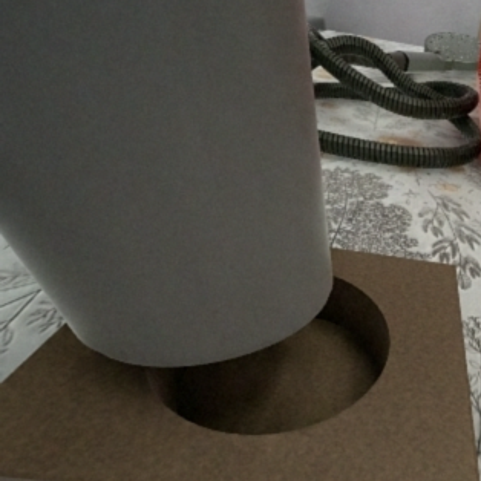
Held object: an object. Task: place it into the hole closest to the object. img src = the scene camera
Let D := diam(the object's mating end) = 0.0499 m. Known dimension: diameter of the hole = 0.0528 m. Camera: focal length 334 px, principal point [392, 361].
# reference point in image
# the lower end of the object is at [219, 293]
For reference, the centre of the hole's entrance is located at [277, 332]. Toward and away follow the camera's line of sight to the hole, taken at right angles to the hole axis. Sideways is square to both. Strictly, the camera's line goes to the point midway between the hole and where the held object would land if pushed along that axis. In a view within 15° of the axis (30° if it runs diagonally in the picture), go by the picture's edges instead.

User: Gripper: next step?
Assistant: Tilt the object's upper end 9° toward the camera, pivoting on its bottom. Move the object 9.8 mm right and 8.4 mm toward the camera. Then push it straight in.
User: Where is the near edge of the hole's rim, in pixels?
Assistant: [307, 426]
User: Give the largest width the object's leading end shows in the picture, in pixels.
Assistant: 255 px
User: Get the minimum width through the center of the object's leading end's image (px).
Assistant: 112 px
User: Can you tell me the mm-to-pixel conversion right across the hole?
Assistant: 4.5
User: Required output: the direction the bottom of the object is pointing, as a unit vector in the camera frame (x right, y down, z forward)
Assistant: [-0.02, 0.75, 0.66]
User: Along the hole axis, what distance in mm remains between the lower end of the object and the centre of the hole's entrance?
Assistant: 6.9 mm
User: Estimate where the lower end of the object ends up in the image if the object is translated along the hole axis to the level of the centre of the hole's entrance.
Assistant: [226, 317]
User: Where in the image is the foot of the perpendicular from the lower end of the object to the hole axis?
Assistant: [272, 309]
